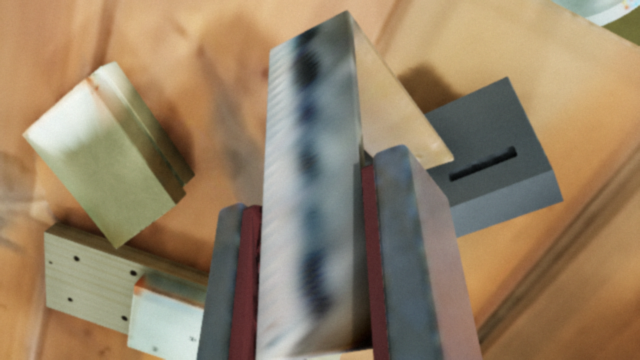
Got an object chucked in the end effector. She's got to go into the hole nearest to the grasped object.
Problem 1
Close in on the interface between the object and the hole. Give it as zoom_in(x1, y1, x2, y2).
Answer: zoom_in(210, 0, 560, 350)
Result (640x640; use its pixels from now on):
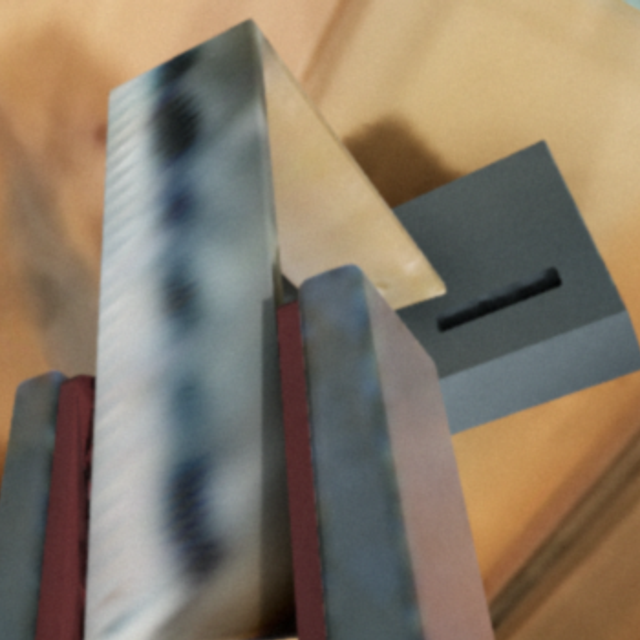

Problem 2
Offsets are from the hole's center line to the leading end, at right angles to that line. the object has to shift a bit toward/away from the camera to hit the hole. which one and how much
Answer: toward, 5.8 mm

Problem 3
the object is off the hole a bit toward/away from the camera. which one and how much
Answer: away, 5.8 mm

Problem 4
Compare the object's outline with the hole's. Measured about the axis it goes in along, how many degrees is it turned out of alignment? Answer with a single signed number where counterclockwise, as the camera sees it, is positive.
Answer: -6 degrees
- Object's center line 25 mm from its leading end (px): [324, 227]
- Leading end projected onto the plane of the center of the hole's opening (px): [402, 323]
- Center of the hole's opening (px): [495, 300]
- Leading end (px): [389, 307]
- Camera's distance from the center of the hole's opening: 14.8 cm

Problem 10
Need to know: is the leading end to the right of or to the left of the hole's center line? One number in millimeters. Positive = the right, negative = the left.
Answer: -14.5

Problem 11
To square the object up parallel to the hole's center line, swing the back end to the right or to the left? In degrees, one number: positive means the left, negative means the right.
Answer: -1
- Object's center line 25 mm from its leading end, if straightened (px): [328, 226]
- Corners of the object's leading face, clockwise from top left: [335, 318], [445, 282], [447, 294], [337, 329]
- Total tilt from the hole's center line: 1 degree
